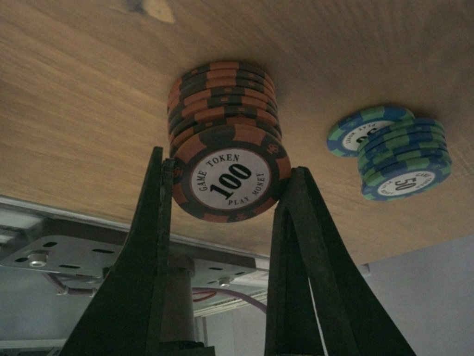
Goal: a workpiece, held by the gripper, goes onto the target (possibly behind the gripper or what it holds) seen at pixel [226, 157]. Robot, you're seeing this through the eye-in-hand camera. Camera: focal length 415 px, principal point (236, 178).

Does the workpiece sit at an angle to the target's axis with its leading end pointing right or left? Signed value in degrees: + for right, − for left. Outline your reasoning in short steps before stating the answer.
Leading end at (229, 174)
10 mm back along its center line: (233, 195)
If it were straight, that would be at (233, 202)
The difference has a component of 1.0 px right
At about 3.2 px/mm, that's 1.0 / 3.2 = 0.3 mm
Its back end leans asin(0.3 / 10) = 2° that way, so its leading end points left
Answer: -2
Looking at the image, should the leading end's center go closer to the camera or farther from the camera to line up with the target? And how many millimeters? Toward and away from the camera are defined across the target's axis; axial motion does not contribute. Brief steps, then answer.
Leading end at (229, 174), target at (226, 157)
Gap along the axis ≈ 10.0 mm
Pushed straight on, it lands at (226, 148)
Its miss has a component of 9.1 px closer to the camera
Scale that way ≈ 1.42 px/mm
Offset = 9.1 / 1.42 = 6.4 mm
Answer: Farther, 6.4 mm
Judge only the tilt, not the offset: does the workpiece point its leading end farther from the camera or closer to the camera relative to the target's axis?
Farther
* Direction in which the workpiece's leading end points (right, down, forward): [-0.13, -0.65, 0.75]
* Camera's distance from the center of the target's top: 14.6 cm
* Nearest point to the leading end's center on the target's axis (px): (229, 182)
